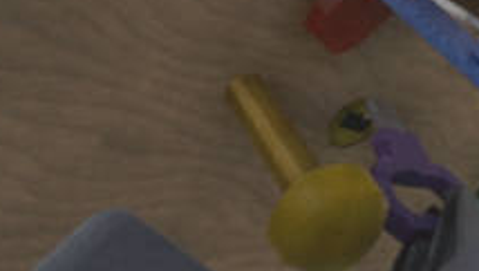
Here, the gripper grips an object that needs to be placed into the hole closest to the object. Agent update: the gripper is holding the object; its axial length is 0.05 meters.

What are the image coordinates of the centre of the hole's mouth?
(355, 122)
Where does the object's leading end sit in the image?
(376, 100)
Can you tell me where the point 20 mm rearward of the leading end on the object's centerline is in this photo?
(399, 149)
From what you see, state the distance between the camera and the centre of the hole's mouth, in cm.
21.9 cm
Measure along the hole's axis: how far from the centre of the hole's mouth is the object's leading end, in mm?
3.0 mm
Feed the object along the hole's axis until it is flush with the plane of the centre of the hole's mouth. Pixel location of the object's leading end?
(371, 94)
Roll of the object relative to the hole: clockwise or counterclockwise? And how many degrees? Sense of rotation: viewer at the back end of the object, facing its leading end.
Hard to tell from this view: somewhere between 1° clockwise and 30° counterclockwise. A closer look or another angle would help.
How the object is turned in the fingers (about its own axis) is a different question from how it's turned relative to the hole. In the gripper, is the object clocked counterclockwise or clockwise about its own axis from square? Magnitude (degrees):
Can't tell exactly from this view: somewhere between 8° clockwise and 23° counterclockwise. I'd look again from closer, or from another side.
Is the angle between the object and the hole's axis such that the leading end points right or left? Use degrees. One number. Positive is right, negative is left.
12
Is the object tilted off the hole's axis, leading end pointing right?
yes
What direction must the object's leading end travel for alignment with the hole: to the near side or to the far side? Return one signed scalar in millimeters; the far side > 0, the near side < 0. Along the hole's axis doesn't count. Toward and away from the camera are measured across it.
6.1
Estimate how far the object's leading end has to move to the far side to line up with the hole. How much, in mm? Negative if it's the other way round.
6.1
